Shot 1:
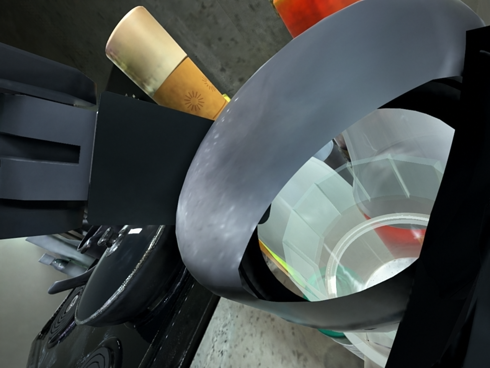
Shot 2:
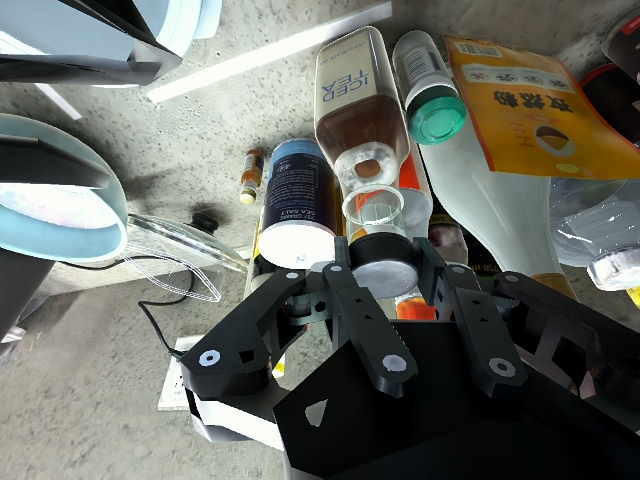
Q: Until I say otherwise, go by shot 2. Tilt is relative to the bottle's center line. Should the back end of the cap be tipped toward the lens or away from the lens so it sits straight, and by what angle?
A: Away from the lens, 7.9°
